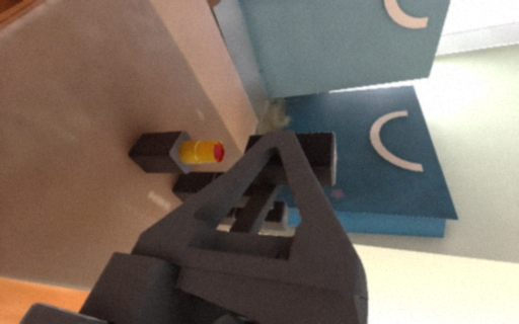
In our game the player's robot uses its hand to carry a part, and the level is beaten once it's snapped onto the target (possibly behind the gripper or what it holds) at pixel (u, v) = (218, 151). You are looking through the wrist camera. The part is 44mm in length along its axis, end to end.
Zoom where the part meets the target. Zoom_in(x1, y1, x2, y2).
zoom_in(170, 80, 360, 270)
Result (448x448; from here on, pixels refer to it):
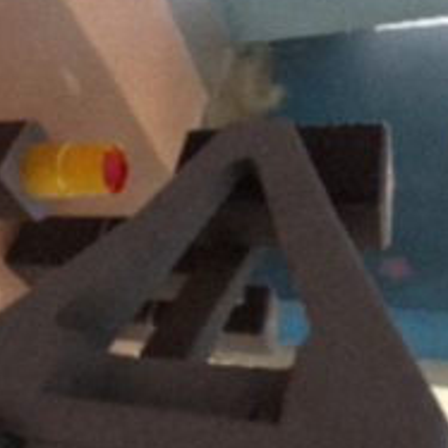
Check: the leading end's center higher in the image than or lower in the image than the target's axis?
lower
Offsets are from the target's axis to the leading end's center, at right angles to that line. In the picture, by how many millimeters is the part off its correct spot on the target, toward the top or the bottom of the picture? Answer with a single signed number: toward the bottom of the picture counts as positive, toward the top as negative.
+5.0 mm
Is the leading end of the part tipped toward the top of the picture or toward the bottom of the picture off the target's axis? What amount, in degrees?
1° up
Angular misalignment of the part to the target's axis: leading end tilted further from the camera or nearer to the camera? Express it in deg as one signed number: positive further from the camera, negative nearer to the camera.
0
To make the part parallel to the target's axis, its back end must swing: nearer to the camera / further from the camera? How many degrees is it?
0°
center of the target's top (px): (114,168)
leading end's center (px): (192,187)
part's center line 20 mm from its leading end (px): (276,187)
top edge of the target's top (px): (114,141)
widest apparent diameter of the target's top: 53 px
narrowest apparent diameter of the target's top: 28 px
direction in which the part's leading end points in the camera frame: [-0.93, -0.01, 0.36]
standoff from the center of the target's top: 21.2 mm
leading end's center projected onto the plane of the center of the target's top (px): (114,188)
